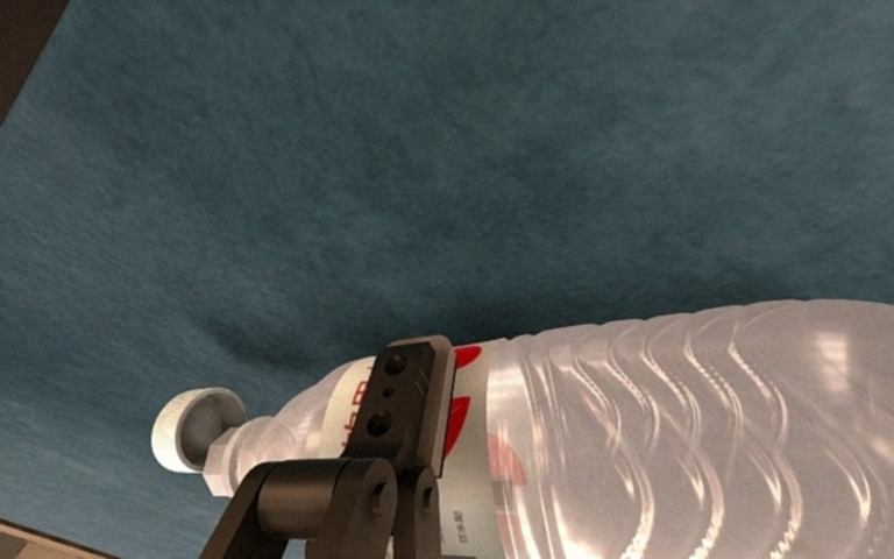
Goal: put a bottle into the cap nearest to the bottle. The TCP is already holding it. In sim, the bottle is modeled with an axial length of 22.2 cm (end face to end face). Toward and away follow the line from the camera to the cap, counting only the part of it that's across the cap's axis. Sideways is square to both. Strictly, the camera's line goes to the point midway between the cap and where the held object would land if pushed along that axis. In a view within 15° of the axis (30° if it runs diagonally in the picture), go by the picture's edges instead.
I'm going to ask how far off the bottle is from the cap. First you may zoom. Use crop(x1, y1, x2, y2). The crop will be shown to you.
crop(130, 289, 400, 559)
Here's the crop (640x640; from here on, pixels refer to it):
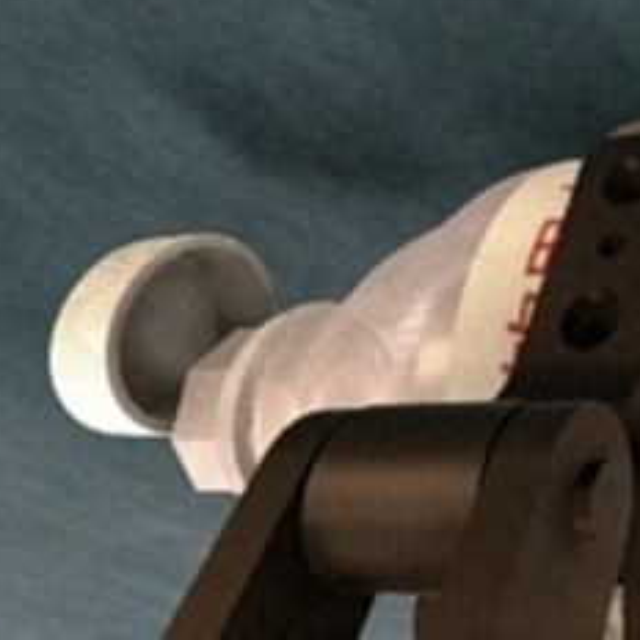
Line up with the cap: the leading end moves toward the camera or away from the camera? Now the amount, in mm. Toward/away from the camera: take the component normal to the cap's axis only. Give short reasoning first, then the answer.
Leading end at (242, 408), cap at (198, 330)
Gap along the axis ≈ 2.3 mm
Pushed straight in, it lands at (231, 408)
Its miss has a component of 49.0 px away from the camera
Scale that way ≈ 5.03 px/mm
Offset = 49.0 / 5.03 = 9.7 mm
Final answer: toward, 9.7 mm
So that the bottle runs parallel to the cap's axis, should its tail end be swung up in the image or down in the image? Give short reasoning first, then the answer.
Leading end at (242, 408)
30 mm back along its center line: (382, 402)
If it were straight, that would be at (382, 408)
The difference has a component of 6.1 px up in the image
At about 6.86 px/mm, that's 6.1 / 6.86 = 0.9 mm
Its tail end leans asin(0.9 / 30) = 2° that way, so its leading end points down in the image
Final answer: down
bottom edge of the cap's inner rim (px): (179, 422)
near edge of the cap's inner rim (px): (119, 328)
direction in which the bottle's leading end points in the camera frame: [-0.93, 0.18, 0.31]
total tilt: 2 degrees
